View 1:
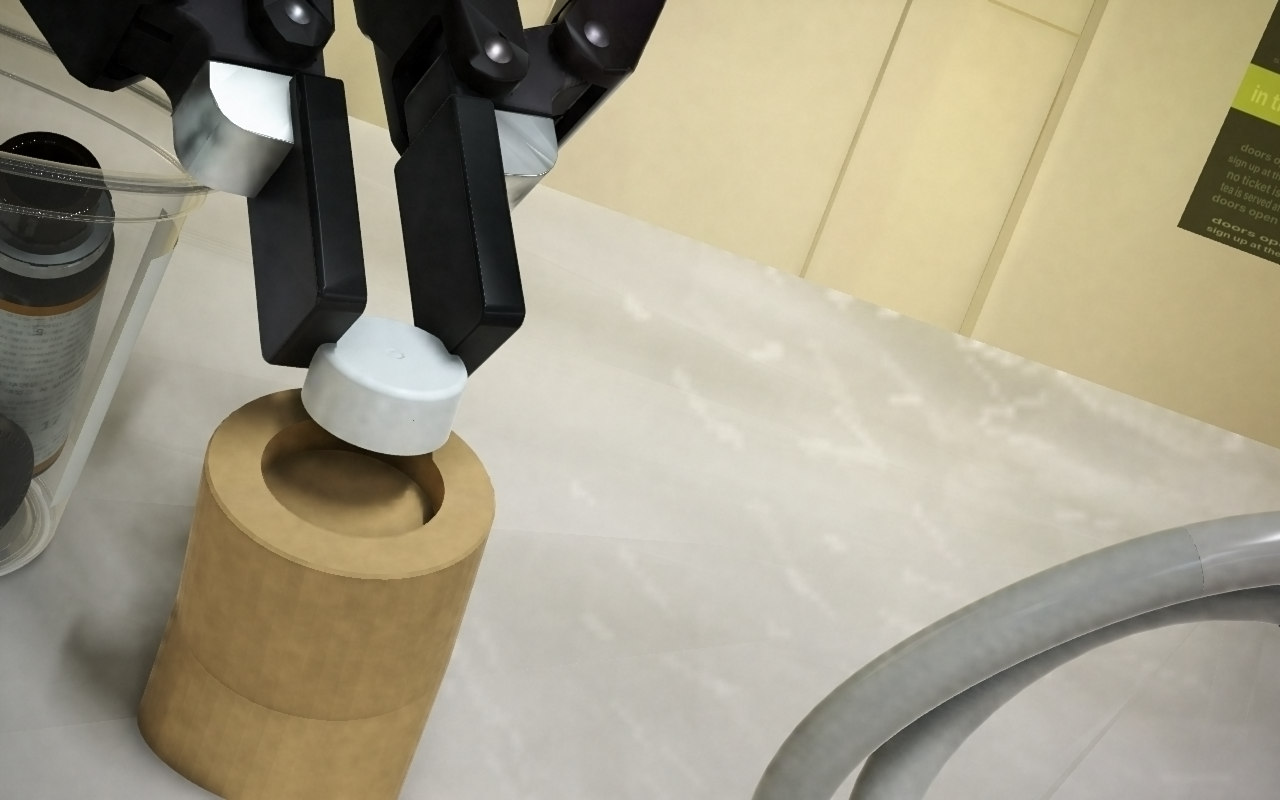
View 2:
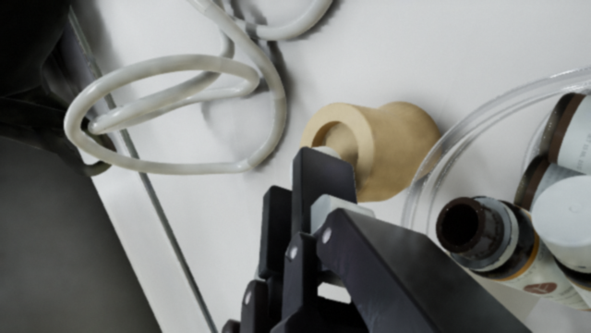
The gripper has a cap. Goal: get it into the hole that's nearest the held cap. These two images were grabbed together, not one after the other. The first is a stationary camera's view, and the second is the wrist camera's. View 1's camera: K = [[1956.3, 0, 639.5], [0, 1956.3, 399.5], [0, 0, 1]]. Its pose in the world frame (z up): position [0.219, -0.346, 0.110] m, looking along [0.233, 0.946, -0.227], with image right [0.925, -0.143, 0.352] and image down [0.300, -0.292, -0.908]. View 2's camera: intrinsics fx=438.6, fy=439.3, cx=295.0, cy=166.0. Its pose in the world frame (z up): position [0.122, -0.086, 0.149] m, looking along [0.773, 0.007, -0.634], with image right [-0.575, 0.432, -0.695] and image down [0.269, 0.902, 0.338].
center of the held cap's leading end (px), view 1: [376, 412]
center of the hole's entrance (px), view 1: [353, 475]
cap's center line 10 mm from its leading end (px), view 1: [395, 353]
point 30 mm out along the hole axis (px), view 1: [397, 302]
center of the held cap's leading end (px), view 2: [325, 173]
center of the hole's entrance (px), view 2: [333, 153]
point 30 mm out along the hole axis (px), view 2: [277, 149]
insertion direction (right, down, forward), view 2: [0.73, 0.02, 0.68]
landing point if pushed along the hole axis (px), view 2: [334, 173]
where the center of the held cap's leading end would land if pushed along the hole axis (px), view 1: [368, 441]
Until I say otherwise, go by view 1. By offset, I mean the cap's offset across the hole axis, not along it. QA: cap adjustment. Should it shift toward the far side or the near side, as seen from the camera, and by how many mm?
Near side, 8 mm
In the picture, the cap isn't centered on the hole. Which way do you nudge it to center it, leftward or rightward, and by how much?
Leftward, 1 mm
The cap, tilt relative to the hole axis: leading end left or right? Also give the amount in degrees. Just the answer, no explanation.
left, 3°
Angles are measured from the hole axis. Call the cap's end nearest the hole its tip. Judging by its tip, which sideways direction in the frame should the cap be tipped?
Right
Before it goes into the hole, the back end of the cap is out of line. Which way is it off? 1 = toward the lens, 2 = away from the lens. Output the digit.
2
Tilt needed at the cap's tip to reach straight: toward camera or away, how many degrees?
Away, 7°
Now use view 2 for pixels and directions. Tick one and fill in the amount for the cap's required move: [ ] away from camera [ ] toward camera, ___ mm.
Away from camera, 1 mm
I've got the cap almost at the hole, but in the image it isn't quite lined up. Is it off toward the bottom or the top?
bottom
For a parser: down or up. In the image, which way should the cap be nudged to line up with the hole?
up
